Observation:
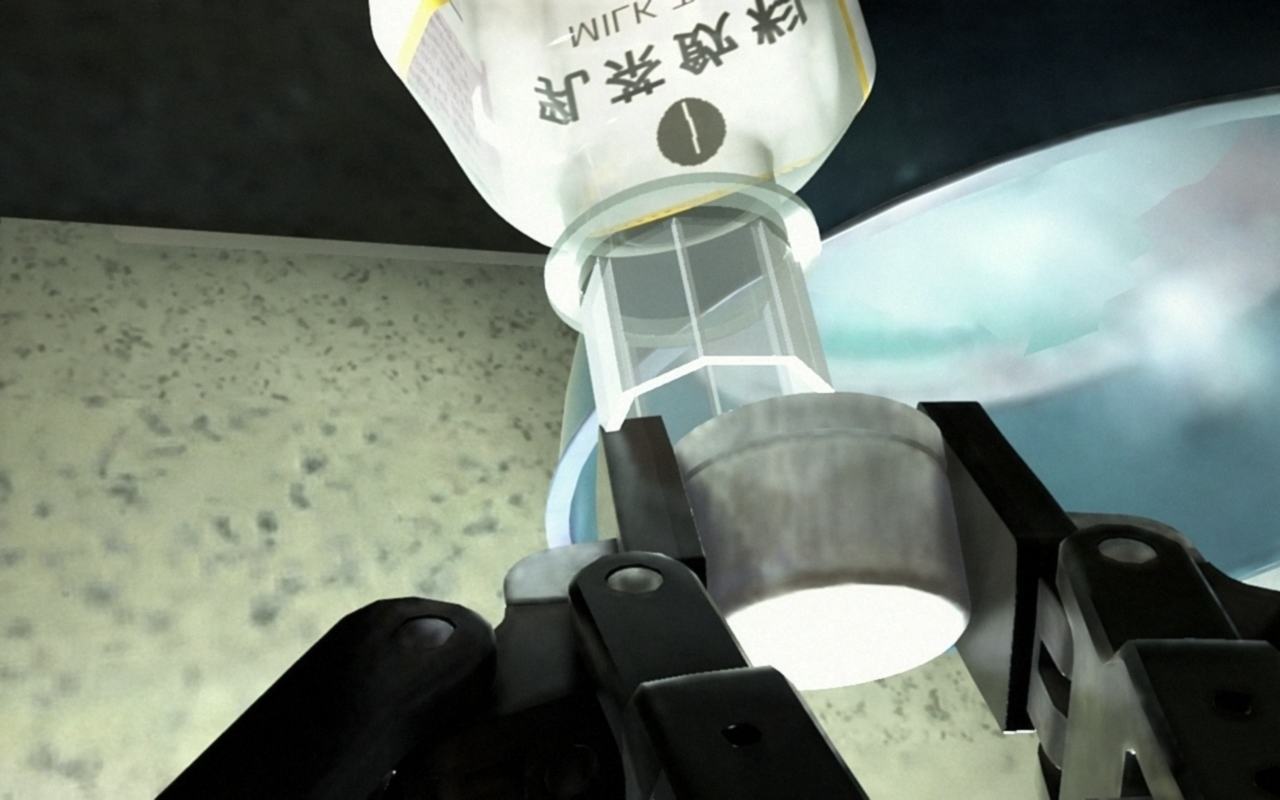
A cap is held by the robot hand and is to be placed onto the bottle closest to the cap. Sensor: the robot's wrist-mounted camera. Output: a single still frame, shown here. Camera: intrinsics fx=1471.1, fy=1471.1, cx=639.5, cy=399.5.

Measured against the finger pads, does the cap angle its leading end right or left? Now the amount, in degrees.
right, 1 deg
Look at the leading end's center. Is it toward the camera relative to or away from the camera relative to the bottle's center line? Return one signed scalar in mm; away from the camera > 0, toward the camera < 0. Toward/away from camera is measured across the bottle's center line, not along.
+3.8
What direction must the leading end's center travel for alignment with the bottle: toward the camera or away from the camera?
toward
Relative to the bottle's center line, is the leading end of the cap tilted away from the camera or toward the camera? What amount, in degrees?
0 deg
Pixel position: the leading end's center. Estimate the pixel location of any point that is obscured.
(800, 459)
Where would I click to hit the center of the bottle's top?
(717, 417)
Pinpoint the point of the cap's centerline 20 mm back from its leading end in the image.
(825, 626)
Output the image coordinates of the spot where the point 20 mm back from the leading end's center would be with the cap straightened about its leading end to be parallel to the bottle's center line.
(840, 623)
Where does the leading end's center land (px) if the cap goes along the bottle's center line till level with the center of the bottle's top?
(790, 416)
